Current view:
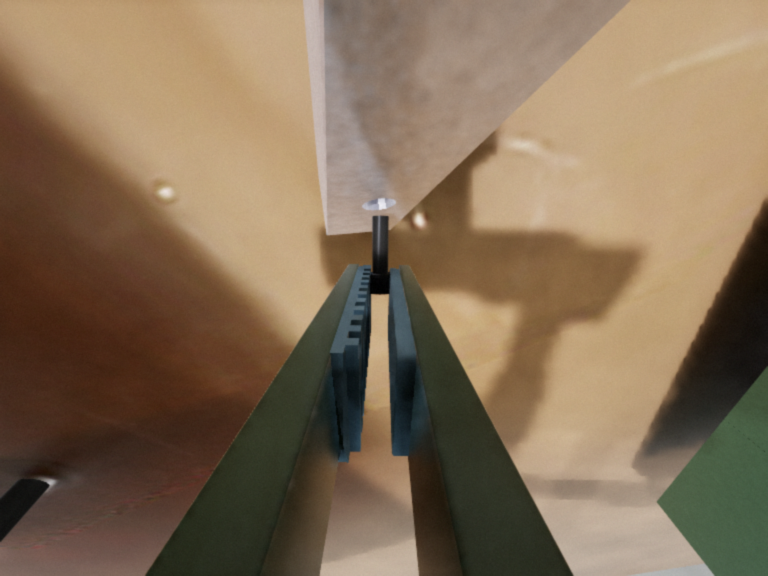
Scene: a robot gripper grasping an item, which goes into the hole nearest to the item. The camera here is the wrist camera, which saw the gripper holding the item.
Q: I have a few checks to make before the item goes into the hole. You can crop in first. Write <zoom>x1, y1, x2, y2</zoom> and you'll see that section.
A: <zoom>310, 190, 460, 340</zoom>
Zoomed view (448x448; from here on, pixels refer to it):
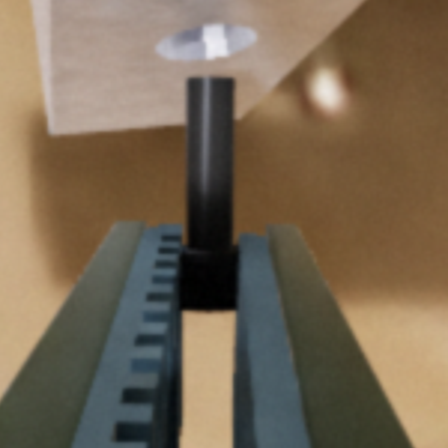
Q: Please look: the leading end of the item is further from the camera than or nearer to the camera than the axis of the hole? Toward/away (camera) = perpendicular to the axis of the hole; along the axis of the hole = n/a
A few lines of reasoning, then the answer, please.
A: Leading end at (210, 79), hole at (206, 43)
Gap along the axis ≈ 2.8 mm
Pushed straight in, it lands at (206, 51)
Its miss has a component of 8.1 px further from the camera
Scale that way ≈ 3.13 px/mm
Offset = 8.1 / 3.13 = 2.6 mm
So: further
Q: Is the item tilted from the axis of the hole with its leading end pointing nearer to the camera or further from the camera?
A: nearer
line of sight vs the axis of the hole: 73 degrees
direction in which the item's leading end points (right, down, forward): [0.00, -0.99, -0.16]
